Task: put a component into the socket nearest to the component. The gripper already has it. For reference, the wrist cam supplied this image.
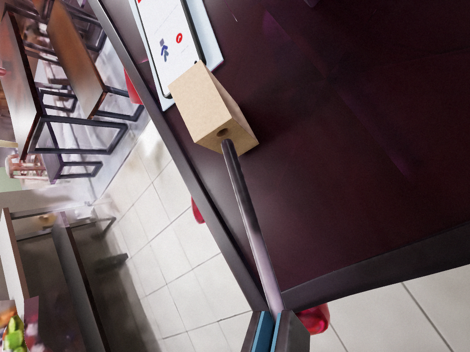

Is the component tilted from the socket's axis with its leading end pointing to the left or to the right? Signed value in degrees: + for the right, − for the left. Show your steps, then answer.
Leading end at (226, 141)
50 mm back along its center line: (247, 209)
If it were straight, that would be at (259, 205)
The difference has a component of 12.8 px to the left
At about 1.56 px/mm, that's 12.8 / 1.56 = 8.2 mm
Its rear end leans asin(8.2 / 50) = 9° that way, so its leading end points to the right
Answer: 9

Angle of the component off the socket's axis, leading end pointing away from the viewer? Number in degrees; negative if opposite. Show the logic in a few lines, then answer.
If it were straight, the component would be seen about 68° from end-on
It's seen about 65° from end-on
Its rear end leans 68 - 65 = 3° toward the viewer, so its leading end points away from the viewer
Answer: 3

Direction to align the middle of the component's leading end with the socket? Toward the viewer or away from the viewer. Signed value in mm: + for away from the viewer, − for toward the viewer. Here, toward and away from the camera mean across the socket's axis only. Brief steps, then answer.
Leading end at (226, 141), socket at (222, 132)
Gap along the axis ≈ 5.4 mm
Pushed straight in, it lands at (222, 134)
Its miss has a component of 1.9 px away from the viewer
Scale that way ≈ 0.6 px/mm
Offset = 1.9 / 0.6 = 3.2 mm
Answer: -3.2
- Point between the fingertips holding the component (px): (280, 322)
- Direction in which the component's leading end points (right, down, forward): [-0.28, -0.92, 0.27]
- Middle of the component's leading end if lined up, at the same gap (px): (226, 138)
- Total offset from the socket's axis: 3.3 mm
